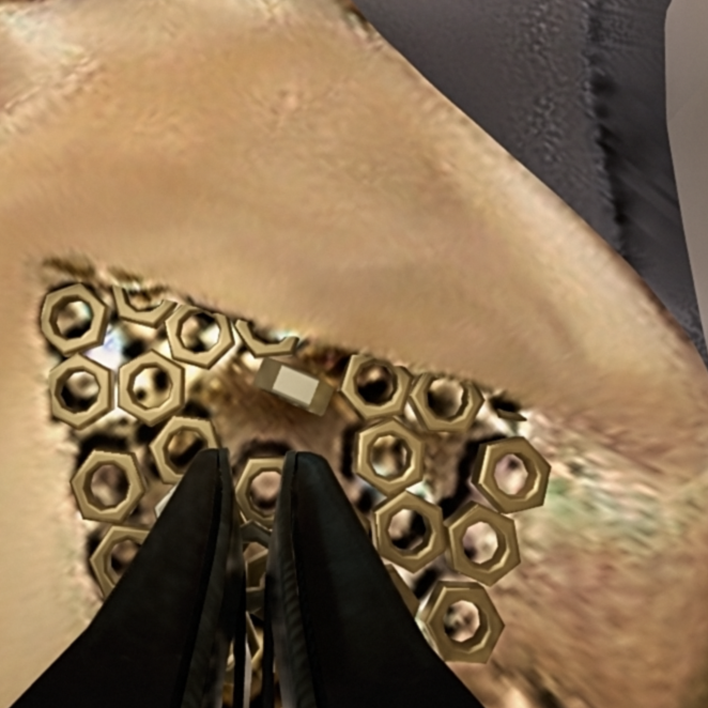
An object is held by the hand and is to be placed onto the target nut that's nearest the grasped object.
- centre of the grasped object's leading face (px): (251, 563)
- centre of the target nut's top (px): (219, 643)
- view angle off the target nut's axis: 12 degrees
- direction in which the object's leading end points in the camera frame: [0.02, 0.32, 0.95]
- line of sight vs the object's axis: 5 degrees
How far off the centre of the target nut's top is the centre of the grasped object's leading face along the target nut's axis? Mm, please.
Unclear from nearly end-on: about 0 to 7 mm. A look from the side would settle it.
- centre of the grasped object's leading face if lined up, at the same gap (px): (218, 654)
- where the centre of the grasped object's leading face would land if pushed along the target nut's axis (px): (251, 557)
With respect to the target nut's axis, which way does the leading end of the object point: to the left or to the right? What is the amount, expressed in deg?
1 degree right
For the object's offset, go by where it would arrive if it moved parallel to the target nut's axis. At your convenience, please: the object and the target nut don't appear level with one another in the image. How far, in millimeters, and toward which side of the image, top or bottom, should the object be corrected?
Toward the bottom, 9.0 mm
